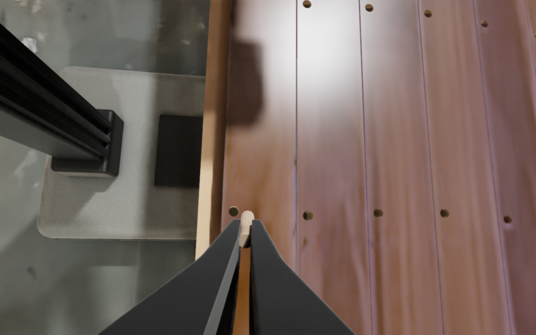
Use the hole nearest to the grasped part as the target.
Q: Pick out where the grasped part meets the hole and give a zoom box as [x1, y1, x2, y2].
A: [180, 160, 280, 260]
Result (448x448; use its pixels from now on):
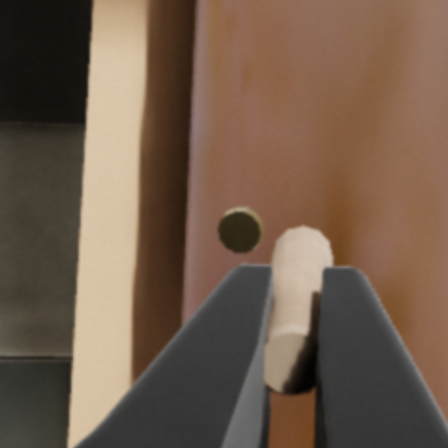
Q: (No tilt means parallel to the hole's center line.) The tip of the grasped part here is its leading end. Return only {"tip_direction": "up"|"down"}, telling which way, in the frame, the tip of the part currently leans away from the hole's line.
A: {"tip_direction": "up"}
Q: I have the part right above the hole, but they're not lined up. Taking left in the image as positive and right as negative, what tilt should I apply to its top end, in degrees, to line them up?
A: -5°
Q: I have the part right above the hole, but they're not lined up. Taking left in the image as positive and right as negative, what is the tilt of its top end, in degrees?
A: 5°
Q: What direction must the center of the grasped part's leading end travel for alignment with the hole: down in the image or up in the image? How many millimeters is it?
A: up, 3 mm
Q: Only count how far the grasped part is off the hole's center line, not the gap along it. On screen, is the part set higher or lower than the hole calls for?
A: lower
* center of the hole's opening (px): [241, 229]
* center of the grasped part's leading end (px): [302, 253]
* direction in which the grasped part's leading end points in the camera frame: [-0.04, -0.11, 0.99]
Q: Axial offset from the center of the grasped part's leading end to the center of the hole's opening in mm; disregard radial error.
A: Can't tell exactly when looking along the axis: about 28 to 46 mm. A look from the side would settle it.
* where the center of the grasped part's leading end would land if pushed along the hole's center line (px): [282, 259]
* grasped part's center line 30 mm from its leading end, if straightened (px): [332, 244]
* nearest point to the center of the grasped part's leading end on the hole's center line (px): [251, 217]
